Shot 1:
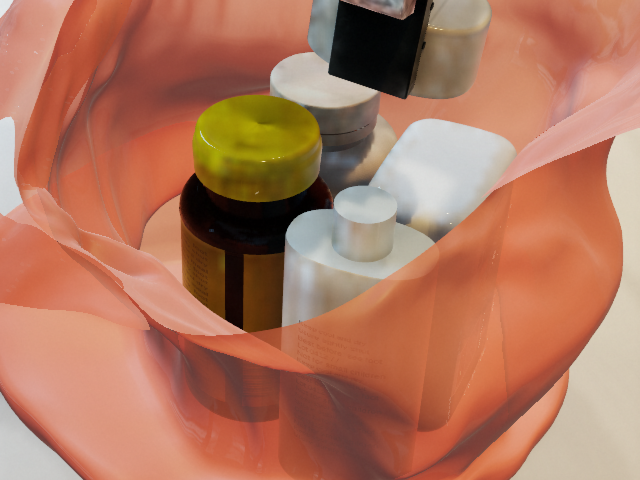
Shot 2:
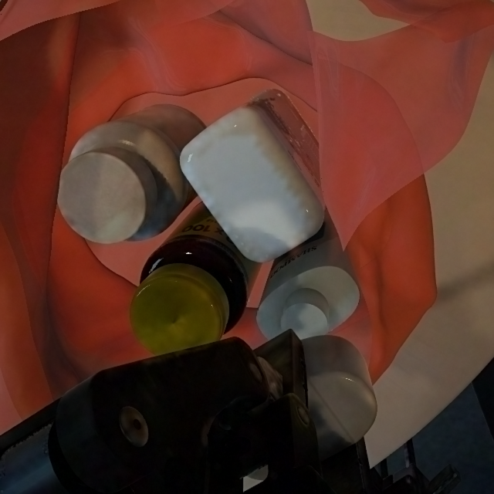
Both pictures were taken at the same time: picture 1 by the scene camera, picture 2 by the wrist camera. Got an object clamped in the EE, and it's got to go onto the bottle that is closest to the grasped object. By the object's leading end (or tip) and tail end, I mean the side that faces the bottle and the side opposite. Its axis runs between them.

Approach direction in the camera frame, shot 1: [-0.04, 0.79, 0.62]
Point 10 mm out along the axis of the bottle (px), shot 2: (301, 337)
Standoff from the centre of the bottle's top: 48 mm
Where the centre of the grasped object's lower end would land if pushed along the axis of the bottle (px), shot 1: (378, 203)
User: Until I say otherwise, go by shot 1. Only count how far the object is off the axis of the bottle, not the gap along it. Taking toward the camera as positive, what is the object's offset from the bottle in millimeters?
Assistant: -1 mm
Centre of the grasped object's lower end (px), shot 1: (391, 56)
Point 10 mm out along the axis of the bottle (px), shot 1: (367, 175)
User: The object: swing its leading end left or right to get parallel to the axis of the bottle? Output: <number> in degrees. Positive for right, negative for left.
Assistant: +5
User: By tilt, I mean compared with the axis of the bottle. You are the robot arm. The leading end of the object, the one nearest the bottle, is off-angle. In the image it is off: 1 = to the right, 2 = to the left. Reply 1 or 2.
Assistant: 2
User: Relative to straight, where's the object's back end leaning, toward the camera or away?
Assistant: It's leaning toward the camera.
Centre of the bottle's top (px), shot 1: (365, 204)
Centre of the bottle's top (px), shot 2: (304, 324)
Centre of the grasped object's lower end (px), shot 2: (296, 387)
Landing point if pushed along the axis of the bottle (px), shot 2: (308, 316)
